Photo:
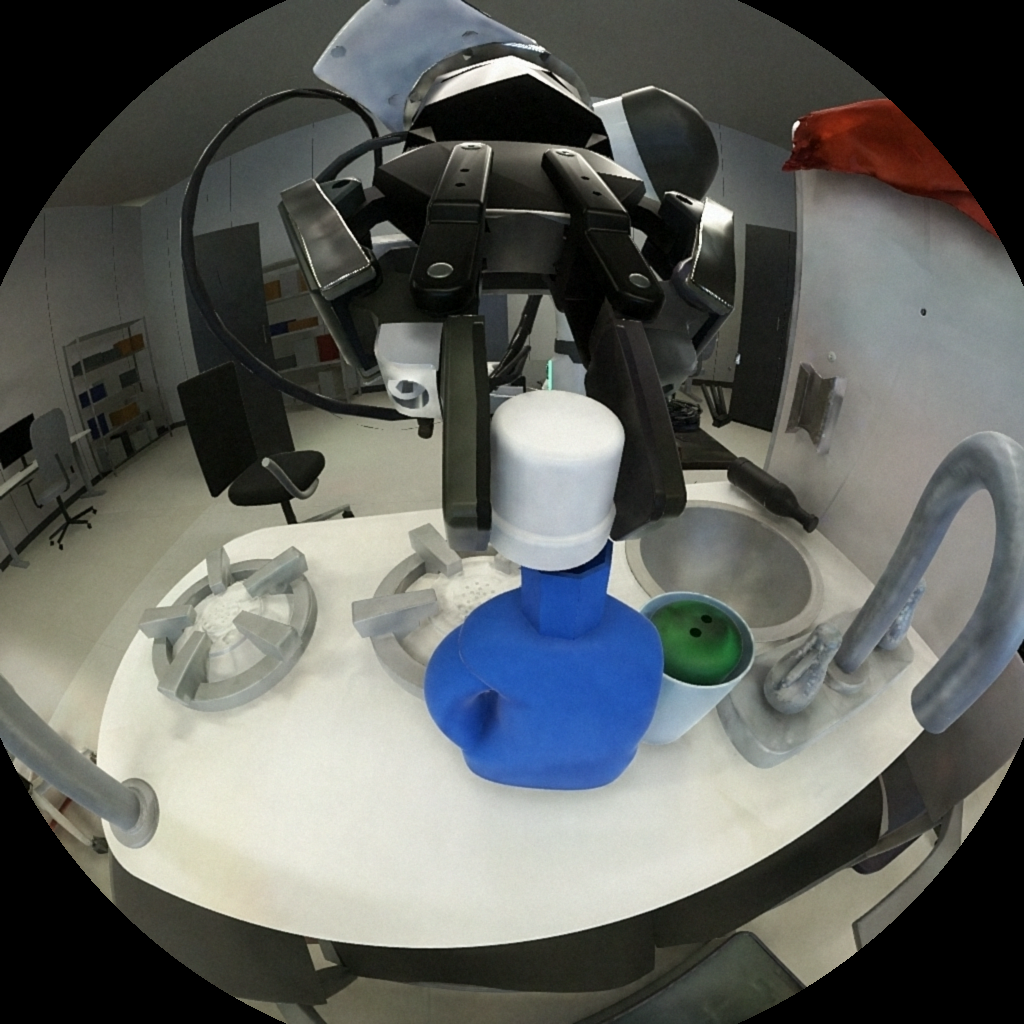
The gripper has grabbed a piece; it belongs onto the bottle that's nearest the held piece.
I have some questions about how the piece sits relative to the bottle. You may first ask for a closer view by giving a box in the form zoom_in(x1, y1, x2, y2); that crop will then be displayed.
zoom_in(400, 280, 730, 610)
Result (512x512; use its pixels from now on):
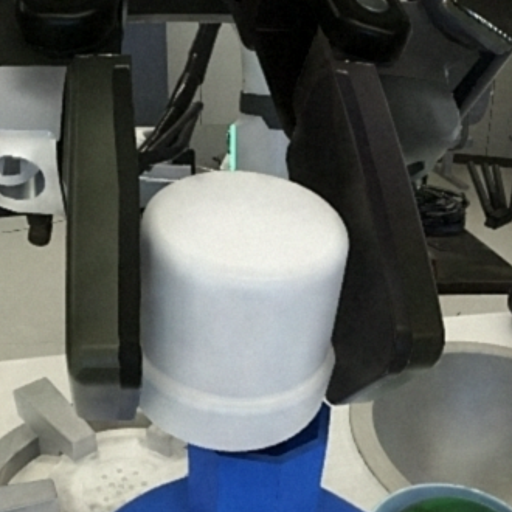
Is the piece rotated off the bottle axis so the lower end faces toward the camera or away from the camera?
away
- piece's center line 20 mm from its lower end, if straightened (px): (229, 220)
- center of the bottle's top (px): (261, 414)
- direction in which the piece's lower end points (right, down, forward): [-0.03, 0.70, 0.72]
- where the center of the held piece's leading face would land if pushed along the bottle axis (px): (225, 419)
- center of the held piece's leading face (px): (226, 370)
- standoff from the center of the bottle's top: 7.9 mm
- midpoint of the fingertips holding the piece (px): (252, 396)
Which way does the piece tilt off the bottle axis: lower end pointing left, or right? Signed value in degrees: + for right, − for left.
-5
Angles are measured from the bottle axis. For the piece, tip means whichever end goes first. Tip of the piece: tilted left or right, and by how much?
Left by 5°
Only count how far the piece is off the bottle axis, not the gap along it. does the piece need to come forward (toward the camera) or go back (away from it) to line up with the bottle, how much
back, 1.5 mm
